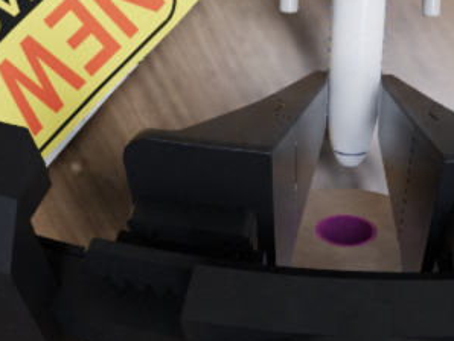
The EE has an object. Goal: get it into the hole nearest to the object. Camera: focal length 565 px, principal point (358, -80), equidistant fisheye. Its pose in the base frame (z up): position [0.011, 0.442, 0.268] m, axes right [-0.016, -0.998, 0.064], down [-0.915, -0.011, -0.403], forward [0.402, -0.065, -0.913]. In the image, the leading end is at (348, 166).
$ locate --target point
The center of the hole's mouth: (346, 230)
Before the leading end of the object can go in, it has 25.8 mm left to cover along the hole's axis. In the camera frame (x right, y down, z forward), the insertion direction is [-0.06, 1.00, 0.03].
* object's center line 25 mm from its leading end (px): (352, 90)
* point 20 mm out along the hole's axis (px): (349, 178)
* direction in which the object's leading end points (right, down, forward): [-0.05, 1.00, -0.03]
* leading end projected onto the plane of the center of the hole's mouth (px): (344, 234)
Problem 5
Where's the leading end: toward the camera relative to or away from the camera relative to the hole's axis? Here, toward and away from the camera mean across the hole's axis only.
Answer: toward
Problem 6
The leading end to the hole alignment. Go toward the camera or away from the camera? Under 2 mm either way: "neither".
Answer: away
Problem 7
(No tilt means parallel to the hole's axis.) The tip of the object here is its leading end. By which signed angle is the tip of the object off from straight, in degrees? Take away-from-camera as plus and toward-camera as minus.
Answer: -3°
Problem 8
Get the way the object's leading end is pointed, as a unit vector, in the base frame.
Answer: [-0.92, 0.04, -0.38]
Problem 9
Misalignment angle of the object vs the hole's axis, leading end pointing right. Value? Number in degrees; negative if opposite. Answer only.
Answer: 1
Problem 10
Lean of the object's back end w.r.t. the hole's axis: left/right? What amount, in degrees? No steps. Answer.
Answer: 1° left
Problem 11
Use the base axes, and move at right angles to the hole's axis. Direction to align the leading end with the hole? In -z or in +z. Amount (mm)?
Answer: 2.5 mm -z
